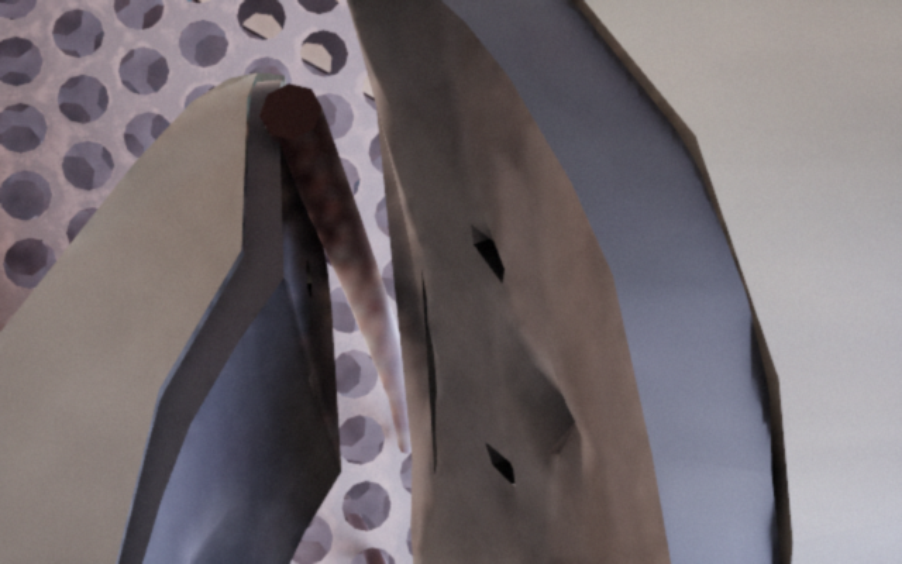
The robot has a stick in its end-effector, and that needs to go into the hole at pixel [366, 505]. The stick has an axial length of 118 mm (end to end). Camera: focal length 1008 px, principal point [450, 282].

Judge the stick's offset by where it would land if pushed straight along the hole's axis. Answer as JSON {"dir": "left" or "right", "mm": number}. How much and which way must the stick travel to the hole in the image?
{"dir": "left", "mm": 6.1}
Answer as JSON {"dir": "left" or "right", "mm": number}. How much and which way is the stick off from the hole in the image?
{"dir": "right", "mm": 6.1}
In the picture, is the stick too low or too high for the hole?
It's too high in the picture.
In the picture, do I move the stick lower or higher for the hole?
Move it lower in the picture.
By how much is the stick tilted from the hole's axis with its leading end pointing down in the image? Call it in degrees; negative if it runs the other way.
+12.2
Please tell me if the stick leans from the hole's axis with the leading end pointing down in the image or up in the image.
down
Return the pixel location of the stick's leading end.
[407, 445]
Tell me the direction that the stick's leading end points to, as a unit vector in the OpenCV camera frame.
[0.01, 0.30, 0.96]
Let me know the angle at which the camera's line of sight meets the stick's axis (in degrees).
8.5
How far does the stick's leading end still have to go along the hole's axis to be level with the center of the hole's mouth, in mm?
Unclear when looking along the axis: about 0 to 13 mm. A side view would settle it.
